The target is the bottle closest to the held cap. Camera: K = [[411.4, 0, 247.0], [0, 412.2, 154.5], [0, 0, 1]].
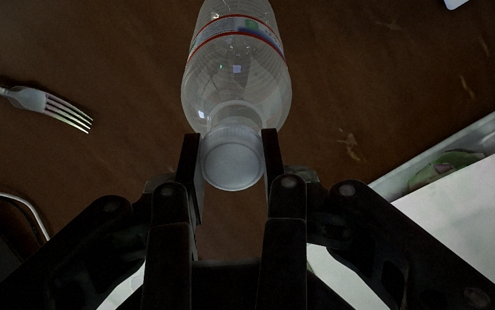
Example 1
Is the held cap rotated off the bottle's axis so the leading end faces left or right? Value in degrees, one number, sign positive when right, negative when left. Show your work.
Leading end at (232, 151)
10 mm back along its center line: (232, 164)
If it were straight, that would be at (232, 164)
The difference has a component of 0.1 px left
At about 2.37 px/mm, that's 0.1 / 2.37 = 0.0 mm
Its back end leans asin(0.0 / 10) = 0° that way
Answer: 0
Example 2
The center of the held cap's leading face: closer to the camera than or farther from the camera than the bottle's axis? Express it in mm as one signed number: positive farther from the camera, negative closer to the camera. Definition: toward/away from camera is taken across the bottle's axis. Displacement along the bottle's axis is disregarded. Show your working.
Leading end at (232, 151), bottle at (236, 138)
Gap along the axis ≈ 13.6 mm
Pushed straight on, it lands at (232, 135)
Its miss has a component of 3.7 px closer to the camera
Scale that way ≈ 1.82 px/mm
Offset = 3.7 / 1.82 = 2.0 mm
Answer: -2.0
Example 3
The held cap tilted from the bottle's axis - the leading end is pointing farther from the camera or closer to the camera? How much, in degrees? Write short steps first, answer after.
Leading end at (232, 151)
10 mm back along its center line: (232, 164)
If it were straight, that would be at (232, 164)
The difference has a component of 0.0 px closer to the camera
At about 1.94 px/mm, that's 0.0 / 1.94 = 0.0 mm
Its back end leans asin(0.0 / 10) = 0° that way
Answer: 0 degrees
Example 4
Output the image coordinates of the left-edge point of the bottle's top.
(210, 138)
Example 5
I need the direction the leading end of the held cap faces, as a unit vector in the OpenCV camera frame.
[-0.02, -0.56, 0.83]
